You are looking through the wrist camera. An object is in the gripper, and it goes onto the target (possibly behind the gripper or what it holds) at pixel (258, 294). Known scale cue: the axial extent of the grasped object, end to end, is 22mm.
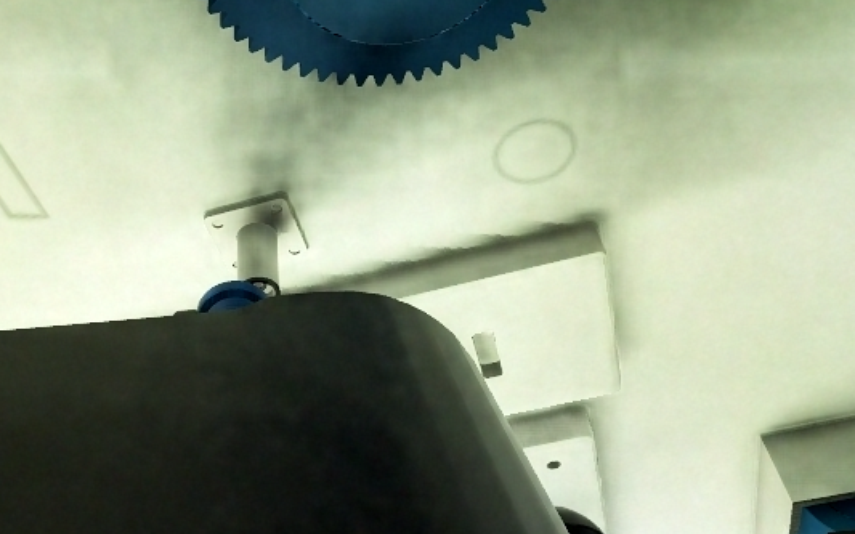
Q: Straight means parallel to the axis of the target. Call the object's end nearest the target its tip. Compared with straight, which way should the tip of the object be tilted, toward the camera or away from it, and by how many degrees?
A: Toward the camera, 20°

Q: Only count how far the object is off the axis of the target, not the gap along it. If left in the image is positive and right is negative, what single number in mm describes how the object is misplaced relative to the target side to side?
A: +4 mm
